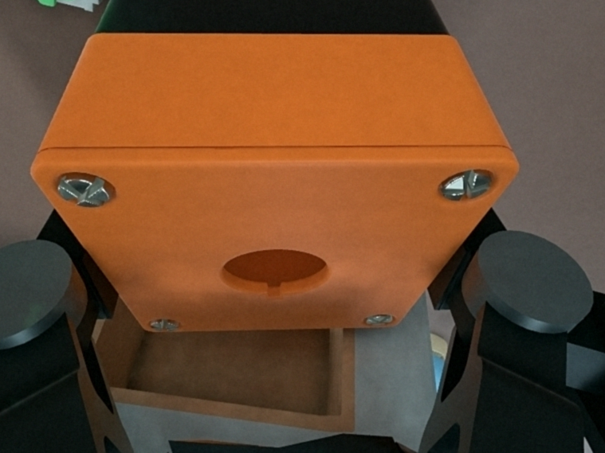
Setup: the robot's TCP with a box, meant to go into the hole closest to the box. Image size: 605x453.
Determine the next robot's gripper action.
Turn the box 9° clockwise, as seen from its tail end. Shift the box 13.6 mm to the left and 13.4 mm nearer to the camera. Then push it straight in.

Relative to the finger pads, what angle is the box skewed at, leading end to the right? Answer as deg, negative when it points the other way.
0

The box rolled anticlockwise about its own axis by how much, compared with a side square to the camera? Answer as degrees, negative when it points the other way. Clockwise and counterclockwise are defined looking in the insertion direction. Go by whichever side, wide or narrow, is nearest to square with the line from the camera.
2
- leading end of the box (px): (270, 226)
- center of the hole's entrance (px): (232, 280)
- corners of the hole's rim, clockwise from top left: (158, 184), (345, 205), (341, 420), (80, 382)
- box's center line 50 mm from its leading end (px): (273, 123)
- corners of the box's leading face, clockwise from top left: (178, 149), (358, 149), (394, 327), (148, 333)
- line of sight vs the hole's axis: 24°
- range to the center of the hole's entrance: 14.3 cm
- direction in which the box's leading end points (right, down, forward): [-0.03, 0.64, 0.77]
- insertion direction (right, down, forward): [-0.02, 0.66, 0.75]
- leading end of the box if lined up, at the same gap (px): (230, 267)
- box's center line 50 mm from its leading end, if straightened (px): (271, 118)
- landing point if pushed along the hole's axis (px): (270, 240)
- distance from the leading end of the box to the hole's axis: 19.1 mm
